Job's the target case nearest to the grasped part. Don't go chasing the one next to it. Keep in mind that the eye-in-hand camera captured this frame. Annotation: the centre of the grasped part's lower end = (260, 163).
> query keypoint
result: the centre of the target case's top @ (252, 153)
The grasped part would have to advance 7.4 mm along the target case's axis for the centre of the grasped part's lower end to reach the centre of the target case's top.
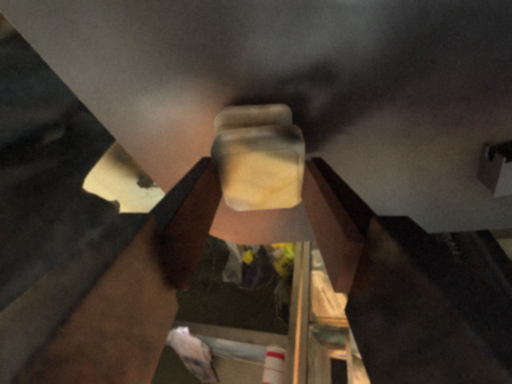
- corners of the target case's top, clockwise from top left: (212, 122), (284, 120), (286, 180), (227, 178)
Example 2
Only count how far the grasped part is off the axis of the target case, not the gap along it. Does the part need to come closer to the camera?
No.
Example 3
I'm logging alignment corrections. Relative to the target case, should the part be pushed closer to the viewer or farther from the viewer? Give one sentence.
It should be pushed farther from the viewer.
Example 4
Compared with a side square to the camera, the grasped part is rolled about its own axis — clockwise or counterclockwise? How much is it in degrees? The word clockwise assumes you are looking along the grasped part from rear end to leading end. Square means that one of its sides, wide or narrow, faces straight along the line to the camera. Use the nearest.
7° counterclockwise
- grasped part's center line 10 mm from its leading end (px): (260, 178)
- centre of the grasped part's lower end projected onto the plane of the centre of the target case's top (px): (263, 153)
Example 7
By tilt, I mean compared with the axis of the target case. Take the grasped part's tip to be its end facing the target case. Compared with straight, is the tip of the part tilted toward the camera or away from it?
The tip is tilted 4° away from the camera.
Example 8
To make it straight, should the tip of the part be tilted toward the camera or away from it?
The tip should be tilted 4° toward the camera.
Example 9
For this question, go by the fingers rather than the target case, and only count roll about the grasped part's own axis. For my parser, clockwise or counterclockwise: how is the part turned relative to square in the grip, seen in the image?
counterclockwise
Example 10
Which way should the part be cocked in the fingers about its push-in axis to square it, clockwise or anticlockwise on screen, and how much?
clockwise, 7°
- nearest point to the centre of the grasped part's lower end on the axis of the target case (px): (248, 163)
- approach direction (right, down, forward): [0.19, -0.68, 0.71]
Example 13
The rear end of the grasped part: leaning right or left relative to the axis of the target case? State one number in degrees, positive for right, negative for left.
+9
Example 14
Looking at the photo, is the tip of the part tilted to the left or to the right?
To the left.
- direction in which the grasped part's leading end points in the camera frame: [0.02, -0.68, 0.73]
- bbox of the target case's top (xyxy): [212, 120, 286, 180]
